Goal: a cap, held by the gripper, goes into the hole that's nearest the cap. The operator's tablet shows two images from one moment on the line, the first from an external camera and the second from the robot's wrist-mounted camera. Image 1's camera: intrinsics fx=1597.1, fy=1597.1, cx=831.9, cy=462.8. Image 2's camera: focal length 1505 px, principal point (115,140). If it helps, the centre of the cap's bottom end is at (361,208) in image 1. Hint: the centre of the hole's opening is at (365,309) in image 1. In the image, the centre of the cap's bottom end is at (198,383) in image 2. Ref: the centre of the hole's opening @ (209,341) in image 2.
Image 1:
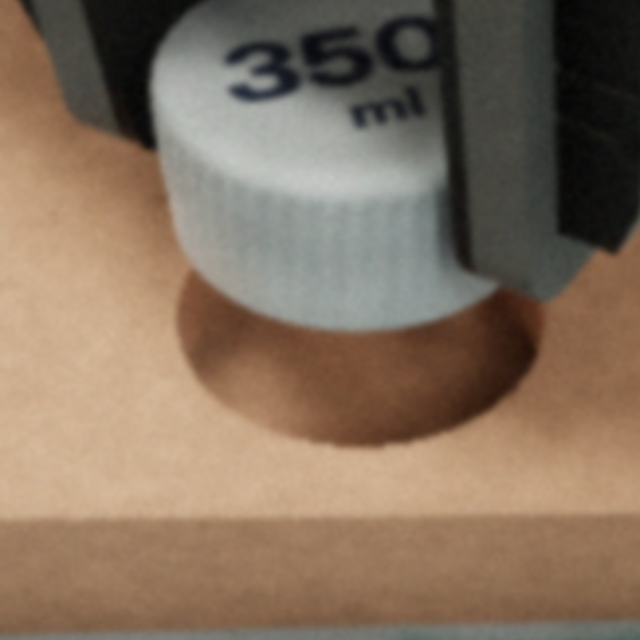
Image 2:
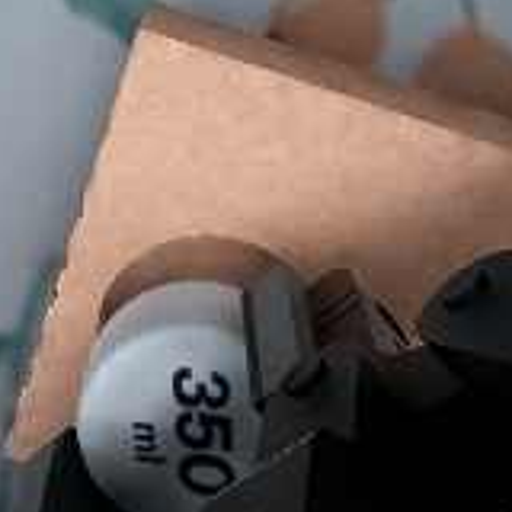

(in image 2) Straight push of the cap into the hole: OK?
Yes. It's lined up and straight, so slide it straight in.
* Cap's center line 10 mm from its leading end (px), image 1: (354,112)
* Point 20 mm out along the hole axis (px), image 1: (354,138)
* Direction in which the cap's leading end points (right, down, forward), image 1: [-0.16, 0.64, 0.75]
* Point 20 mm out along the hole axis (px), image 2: (199,408)
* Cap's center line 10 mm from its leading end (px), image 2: (195,418)
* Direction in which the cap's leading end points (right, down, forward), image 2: [0.10, -0.30, 0.95]
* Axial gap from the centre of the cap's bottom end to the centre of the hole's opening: 13 mm
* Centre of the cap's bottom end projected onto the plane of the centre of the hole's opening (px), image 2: (205,341)
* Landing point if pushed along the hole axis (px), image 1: (368,314)
